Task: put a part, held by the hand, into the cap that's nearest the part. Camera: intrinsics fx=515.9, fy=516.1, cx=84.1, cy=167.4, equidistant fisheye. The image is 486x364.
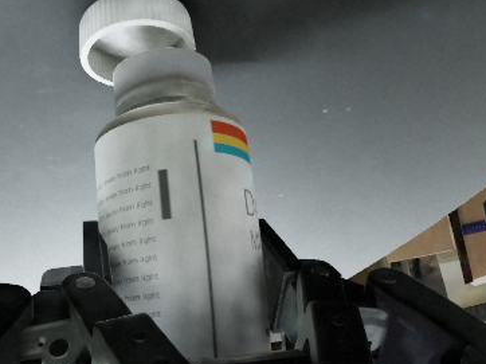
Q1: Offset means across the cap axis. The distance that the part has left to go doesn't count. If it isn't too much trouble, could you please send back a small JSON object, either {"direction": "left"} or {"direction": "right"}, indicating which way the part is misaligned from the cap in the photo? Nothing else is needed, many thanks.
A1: {"direction": "right"}

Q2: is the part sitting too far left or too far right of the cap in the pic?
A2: too far right

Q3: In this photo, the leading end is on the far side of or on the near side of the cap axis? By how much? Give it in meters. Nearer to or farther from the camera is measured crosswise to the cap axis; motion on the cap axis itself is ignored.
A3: Far side, 0.0071 m

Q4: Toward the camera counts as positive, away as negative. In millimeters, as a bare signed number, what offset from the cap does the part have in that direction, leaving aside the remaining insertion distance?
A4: -7.1

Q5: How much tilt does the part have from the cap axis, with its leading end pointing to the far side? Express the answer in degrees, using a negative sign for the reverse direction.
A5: -5

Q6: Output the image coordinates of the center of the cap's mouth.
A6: x=138, y=57

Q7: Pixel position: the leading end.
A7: x=162, y=74

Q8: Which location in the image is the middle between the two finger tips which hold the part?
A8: x=172, y=242

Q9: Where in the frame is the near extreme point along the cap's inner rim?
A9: x=133, y=25

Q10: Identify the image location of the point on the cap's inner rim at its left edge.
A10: x=87, y=63

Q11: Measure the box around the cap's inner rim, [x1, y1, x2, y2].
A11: [87, 25, 189, 85]

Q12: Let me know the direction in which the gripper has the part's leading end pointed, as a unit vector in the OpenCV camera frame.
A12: [-0.04, -0.94, 0.33]

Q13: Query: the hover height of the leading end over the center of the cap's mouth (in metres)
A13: 0.0032 m

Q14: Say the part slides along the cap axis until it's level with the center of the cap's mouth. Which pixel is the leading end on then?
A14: x=161, y=66

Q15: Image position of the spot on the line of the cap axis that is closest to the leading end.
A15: x=138, y=64
